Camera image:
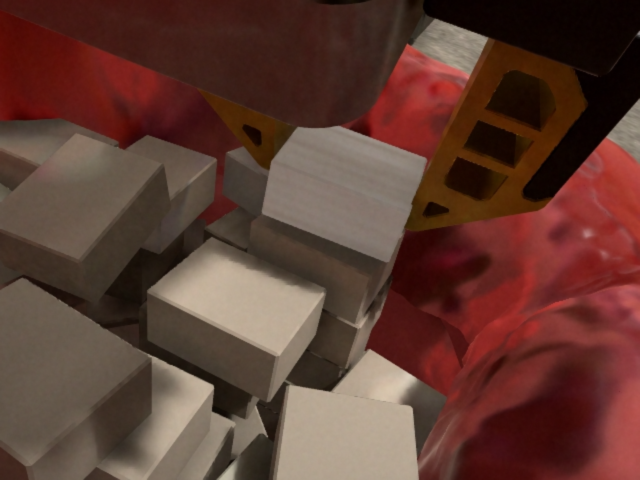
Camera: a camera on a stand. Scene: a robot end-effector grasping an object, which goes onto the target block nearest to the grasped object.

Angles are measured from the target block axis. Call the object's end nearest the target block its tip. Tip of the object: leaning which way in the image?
Left
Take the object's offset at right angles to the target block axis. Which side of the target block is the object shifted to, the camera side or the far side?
The far side, 3.8 mm.
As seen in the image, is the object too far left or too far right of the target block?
Too far right
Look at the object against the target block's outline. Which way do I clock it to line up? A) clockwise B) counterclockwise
A
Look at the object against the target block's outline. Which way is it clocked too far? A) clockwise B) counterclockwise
B
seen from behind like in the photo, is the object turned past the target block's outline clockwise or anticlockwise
anticlockwise
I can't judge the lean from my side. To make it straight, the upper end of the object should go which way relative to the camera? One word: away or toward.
away
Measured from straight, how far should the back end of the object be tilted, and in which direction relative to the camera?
6°, away from the camera
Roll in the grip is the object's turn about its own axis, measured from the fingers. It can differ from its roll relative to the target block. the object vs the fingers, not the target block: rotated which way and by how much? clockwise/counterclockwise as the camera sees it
counterclockwise, 2°
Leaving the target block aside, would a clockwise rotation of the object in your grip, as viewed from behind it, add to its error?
No
